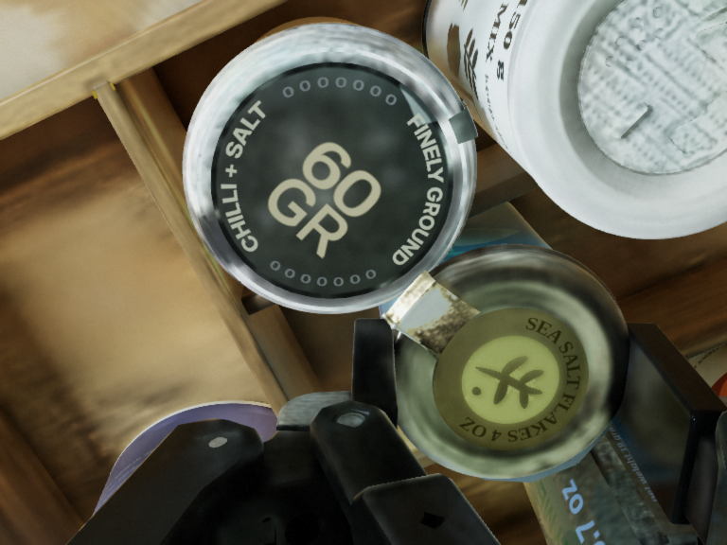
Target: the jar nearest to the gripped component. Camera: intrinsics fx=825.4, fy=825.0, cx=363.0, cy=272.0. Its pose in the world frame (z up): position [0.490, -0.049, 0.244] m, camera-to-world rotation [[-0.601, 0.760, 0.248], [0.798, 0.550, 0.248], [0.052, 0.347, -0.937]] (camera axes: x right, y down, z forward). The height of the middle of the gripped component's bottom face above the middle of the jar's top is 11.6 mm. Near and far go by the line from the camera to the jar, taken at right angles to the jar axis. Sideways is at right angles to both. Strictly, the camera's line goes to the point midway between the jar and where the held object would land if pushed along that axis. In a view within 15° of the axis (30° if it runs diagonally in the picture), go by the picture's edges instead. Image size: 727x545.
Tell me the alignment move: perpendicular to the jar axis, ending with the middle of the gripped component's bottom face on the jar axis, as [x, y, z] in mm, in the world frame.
[7.8, 15.7, 0.0]

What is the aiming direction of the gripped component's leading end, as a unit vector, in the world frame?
[0.00, 0.02, -1.00]

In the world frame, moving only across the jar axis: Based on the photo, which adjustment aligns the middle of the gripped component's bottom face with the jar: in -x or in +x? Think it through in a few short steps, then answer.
Move right ≈ 0.2 mm, along [-0.89, 0.46, 0.00]
Move away from the camera ≈ 17.6 mm, along [0.46, 0.89, 0.00]
x: 0.2 × -0.89 + 17.6 × 0.46 = 7.9 mm
Answer: +x

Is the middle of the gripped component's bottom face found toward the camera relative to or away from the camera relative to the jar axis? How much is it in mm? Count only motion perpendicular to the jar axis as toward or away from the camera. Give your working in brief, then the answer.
Leading end at x=503, y=360, jar at x=523, y=400
Gap along the axis ≈ 11.6 mm
Pushed straight on, it lands at x=491, y=335
Its miss has a component of 71.9 px toward the camera
Scale that way ≈ 4.09 px/mm
Offset = 71.9 / 4.09 = 17.6 mm
Answer: Toward, 17.6 mm

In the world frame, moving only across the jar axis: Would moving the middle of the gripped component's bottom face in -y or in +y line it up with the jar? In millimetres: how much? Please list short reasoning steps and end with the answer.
Move right ≈ 0.2 mm, along [-0.89, 0.46, 0.00]
Move away from the camera ≈ 17.6 mm, along [0.46, 0.89, 0.00]
y: 0.2 × 0.46 + 17.6 × 0.89 = 15.8 mm
Answer: +y, 15.8 mm

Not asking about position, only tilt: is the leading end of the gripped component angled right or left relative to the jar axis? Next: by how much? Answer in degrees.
Right, 1 degree

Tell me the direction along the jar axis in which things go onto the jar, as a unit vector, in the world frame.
[0.00, 0.00, -1.00]

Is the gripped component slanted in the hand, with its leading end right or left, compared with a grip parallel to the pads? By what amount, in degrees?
Left, 2 degrees
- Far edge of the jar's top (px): x=558, y=474
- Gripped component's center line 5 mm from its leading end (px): x=508, y=371
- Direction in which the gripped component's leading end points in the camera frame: [-0.04, -0.34, 0.94]
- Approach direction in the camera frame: [-0.05, -0.35, 0.94]
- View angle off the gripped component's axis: 28 degrees
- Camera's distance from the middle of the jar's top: 18.6 cm
